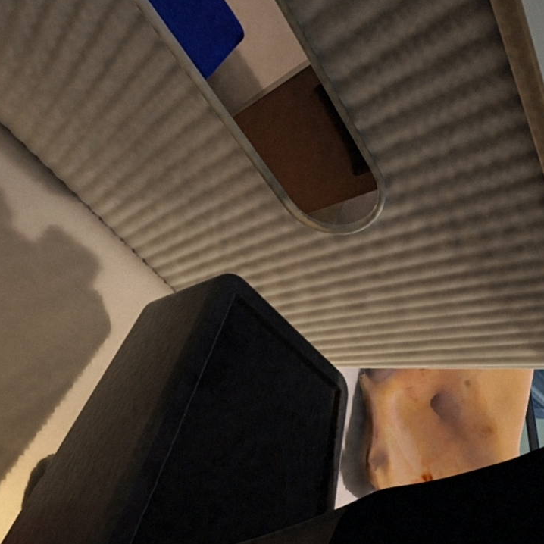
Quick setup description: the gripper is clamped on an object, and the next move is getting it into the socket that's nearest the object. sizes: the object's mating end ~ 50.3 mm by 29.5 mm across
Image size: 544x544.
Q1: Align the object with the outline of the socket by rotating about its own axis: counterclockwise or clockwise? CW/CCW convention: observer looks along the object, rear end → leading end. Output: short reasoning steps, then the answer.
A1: Across its leading end, its midline runs from (191, 283) to (306, 380)
Matched to the socket, that would run from (193, 282) to (304, 380)
So it's rolled about 2° counterclockwise
Answer: clockwise
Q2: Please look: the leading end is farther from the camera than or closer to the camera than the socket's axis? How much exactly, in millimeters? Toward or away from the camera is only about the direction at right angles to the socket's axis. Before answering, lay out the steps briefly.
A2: Leading end at (255, 337), socket at (359, 123)
Gap along the axis ≈ 146.0 mm
Pushed straight in, it lands at (366, 112)
Its miss has a component of 12.9 px closer to the camera
Scale that way ≈ 1.92 px/mm
Offset = 12.9 / 1.92 = 6.7 mm
Answer: 6.7 mm closer
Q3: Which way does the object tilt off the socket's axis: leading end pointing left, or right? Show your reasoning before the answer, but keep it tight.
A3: Leading end at (255, 337)
30 mm back along its center line: (214, 462)
If it were straight, that would be at (198, 455)
The difference has a component of 17.9 px right
At about 4.87 px/mm, that's 17.9 / 4.87 = 3.7 mm
Its rear end leans asin(3.7 / 30) = 7° that way, so its leading end points left
Answer: left
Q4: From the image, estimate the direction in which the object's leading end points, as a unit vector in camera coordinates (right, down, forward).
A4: [0.25, -0.73, 0.64]
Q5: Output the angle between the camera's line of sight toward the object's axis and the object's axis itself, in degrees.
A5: 62
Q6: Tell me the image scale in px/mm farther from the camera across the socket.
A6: 1.9
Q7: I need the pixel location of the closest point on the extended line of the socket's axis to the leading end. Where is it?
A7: (247, 347)
